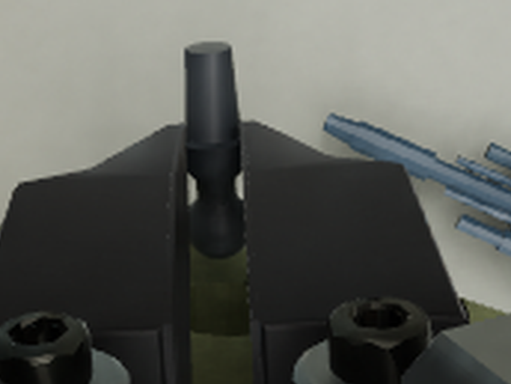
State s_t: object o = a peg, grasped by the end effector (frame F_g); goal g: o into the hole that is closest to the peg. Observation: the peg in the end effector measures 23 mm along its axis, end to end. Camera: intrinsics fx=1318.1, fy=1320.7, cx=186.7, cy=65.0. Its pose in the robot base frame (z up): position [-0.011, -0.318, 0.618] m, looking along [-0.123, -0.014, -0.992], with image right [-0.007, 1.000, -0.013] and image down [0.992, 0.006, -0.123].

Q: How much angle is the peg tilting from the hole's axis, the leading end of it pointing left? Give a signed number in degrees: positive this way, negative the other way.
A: -3.5
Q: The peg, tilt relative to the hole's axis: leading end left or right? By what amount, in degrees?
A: 3.5° right
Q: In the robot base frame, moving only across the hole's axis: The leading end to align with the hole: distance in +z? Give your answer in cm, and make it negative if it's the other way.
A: 0.93
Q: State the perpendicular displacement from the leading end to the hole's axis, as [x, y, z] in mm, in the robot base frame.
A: [3.4, 0.7, 9.3]
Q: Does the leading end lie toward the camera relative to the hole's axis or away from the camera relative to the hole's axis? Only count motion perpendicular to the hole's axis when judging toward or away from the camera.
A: Away
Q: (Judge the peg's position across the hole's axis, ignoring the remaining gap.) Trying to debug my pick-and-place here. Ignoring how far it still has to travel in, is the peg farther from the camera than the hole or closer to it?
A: Farther
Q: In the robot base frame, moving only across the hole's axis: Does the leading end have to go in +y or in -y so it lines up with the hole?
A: +y
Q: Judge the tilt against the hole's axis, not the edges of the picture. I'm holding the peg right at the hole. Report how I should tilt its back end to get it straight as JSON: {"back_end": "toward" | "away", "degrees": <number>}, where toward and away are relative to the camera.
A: {"back_end": "away", "degrees": 3.0}
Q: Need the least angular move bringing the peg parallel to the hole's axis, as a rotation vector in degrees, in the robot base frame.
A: [-1, -3, -3]
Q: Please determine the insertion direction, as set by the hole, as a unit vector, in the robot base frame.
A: [0.94, 0.00, -0.34]
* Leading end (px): (220, 256)
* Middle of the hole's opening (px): (228, 308)
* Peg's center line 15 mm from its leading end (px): (212, 122)
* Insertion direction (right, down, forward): [0.00, 0.97, 0.22]
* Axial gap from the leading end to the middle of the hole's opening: 0.16 cm
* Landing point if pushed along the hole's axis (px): (220, 270)
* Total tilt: 4.6°
